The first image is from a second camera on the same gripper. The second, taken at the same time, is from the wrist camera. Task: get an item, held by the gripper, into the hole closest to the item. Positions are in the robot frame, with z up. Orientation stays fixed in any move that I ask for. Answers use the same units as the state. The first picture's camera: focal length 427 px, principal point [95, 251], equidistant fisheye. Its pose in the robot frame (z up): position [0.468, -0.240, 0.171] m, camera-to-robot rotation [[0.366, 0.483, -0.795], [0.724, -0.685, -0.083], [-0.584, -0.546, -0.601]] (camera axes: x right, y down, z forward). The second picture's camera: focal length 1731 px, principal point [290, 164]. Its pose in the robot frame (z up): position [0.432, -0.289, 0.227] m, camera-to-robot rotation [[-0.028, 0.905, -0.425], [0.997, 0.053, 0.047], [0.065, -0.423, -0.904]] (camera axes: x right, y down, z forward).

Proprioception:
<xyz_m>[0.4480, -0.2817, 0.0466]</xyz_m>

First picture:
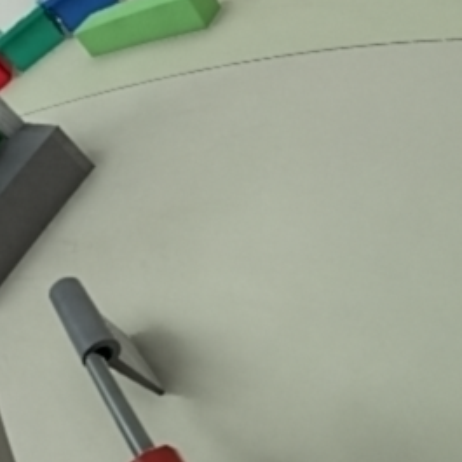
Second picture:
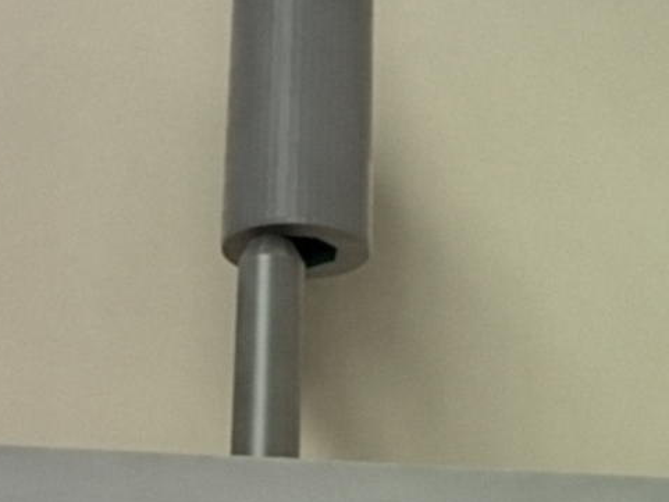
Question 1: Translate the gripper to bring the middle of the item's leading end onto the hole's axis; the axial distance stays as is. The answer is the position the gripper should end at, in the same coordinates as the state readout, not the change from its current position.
[0.4480, -0.2789, 0.0430]
